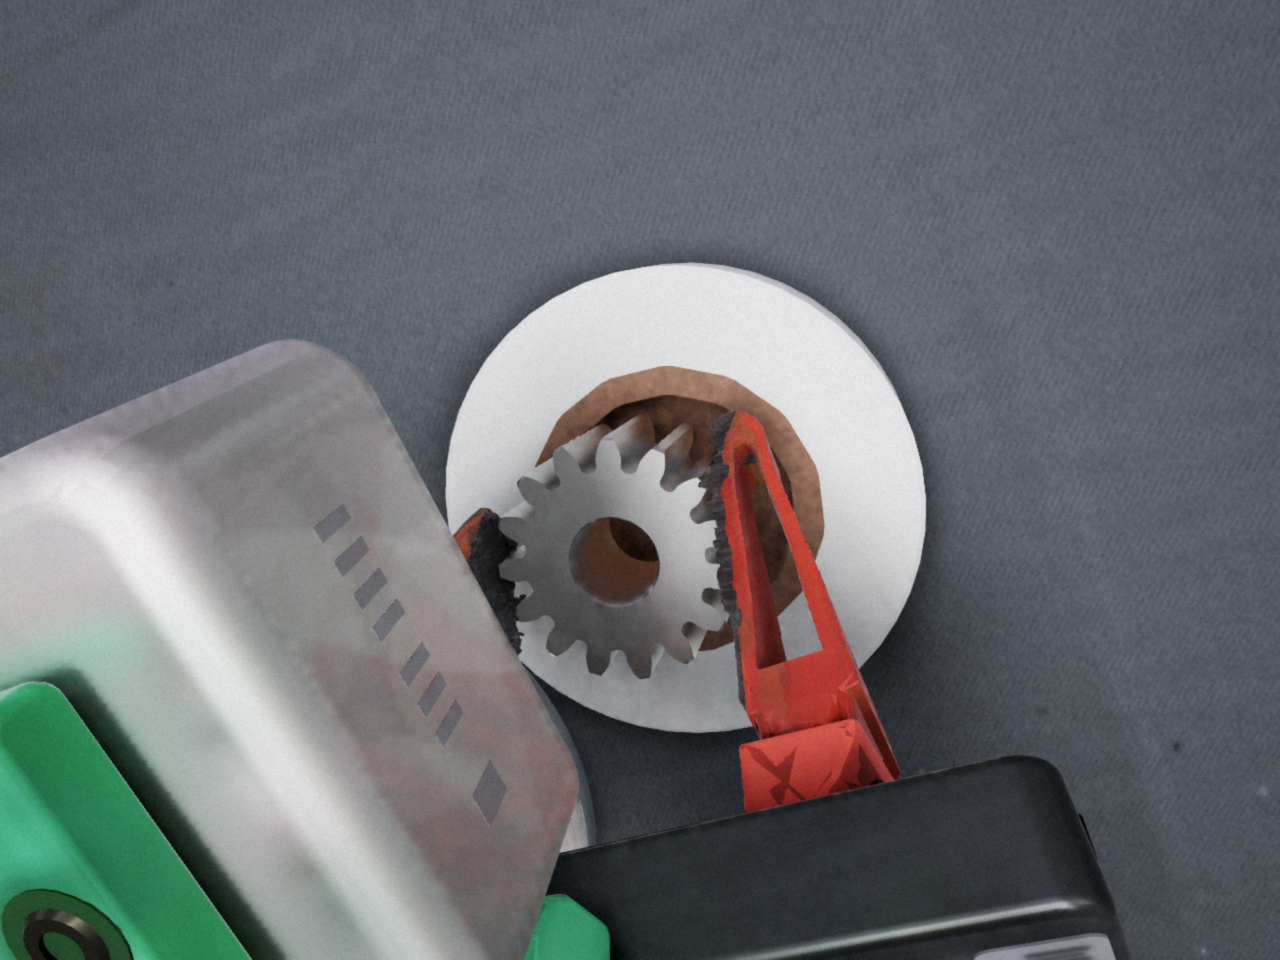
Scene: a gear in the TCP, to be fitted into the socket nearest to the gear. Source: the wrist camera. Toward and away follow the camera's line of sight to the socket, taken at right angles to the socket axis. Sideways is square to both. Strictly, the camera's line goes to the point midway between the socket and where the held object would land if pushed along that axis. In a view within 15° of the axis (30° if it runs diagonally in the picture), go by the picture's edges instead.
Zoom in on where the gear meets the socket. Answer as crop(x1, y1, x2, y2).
crop(340, 310, 890, 860)
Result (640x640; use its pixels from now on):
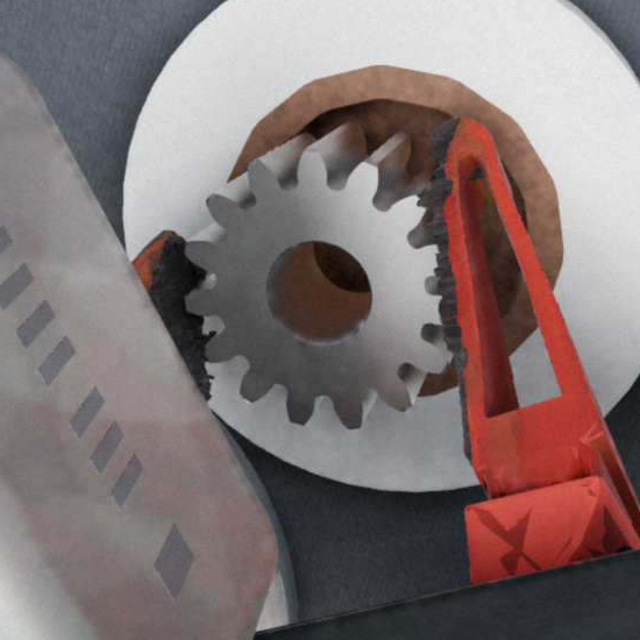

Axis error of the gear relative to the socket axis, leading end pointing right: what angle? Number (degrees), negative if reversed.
+3

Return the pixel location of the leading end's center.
x=357, y=248

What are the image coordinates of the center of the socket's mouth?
x=387, y=238

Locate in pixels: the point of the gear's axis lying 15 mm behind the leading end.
x=335, y=273

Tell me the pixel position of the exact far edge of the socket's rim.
x=320, y=346

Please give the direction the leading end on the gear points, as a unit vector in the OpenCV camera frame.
[0.23, -0.22, 0.95]

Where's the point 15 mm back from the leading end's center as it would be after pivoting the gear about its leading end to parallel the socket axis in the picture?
x=339, y=277

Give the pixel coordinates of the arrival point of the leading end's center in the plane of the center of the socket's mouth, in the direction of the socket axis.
x=365, y=236

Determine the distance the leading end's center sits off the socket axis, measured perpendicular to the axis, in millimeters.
3.9 mm
